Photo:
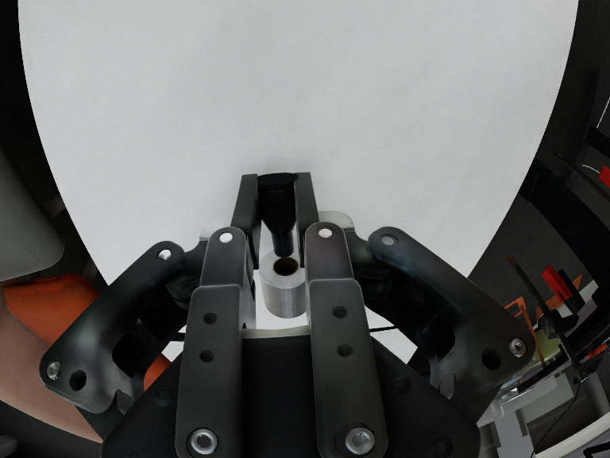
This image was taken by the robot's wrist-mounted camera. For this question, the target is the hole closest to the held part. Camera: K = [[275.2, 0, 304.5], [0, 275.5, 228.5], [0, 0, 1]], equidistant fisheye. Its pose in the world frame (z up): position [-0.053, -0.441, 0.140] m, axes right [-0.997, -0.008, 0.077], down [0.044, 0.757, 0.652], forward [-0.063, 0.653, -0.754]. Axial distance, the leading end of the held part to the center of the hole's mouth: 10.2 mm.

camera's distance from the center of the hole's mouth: 15.3 cm

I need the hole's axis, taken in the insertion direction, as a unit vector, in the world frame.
[0.00, 1.00, 0.00]
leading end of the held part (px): (284, 250)
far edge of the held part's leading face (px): (283, 242)
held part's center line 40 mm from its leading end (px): (277, 192)

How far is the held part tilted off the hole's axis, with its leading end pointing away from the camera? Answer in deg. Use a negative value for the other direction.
6

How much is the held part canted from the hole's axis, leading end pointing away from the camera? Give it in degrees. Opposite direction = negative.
6
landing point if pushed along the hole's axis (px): (284, 262)

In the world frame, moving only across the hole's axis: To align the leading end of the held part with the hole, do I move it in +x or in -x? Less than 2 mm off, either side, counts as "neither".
neither

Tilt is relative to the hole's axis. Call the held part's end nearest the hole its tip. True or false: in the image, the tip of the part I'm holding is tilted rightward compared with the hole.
True

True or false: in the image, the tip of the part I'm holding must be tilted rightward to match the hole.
False
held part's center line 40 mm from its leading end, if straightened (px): (280, 185)

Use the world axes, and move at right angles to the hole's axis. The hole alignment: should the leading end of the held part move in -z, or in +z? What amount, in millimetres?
+z, 3 mm
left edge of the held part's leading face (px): (274, 250)
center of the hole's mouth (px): (285, 266)

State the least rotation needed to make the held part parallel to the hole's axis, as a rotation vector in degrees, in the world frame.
[6, 0, -2]

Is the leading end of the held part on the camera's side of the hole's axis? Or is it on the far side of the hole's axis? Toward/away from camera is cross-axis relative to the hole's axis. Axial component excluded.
far side
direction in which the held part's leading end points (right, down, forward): [0.02, 0.68, 0.73]

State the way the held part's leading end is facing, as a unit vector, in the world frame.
[-0.03, 0.99, -0.11]
